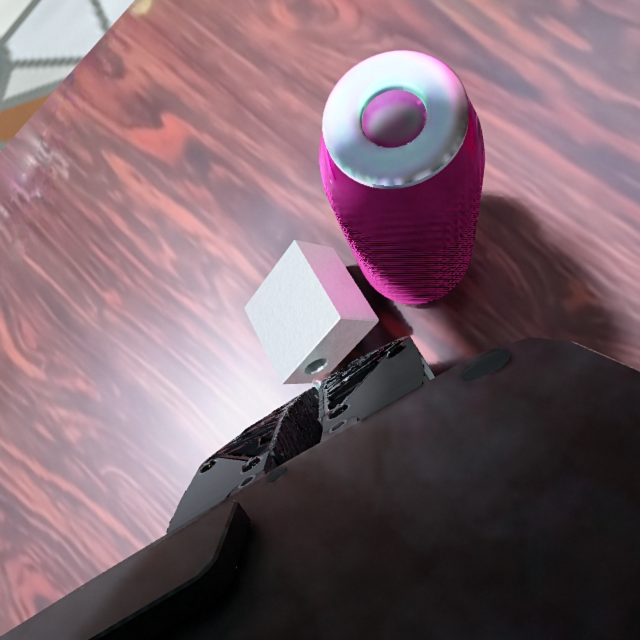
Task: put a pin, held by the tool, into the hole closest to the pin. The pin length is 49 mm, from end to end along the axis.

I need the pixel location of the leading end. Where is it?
(320, 377)

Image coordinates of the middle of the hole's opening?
(316, 366)

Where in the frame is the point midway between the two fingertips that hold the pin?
(332, 395)

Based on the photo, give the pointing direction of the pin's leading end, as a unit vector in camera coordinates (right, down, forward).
[-0.48, -0.82, 0.30]

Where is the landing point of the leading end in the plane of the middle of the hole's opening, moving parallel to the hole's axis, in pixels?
(317, 370)

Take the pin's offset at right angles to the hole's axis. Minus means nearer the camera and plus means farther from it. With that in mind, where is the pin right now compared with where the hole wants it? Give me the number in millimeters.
+3.0 mm

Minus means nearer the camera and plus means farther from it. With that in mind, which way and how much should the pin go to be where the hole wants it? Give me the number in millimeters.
-3.0 mm

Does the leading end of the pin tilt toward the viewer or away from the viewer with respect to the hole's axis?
toward

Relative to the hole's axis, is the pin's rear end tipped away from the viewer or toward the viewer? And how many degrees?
away, 12°
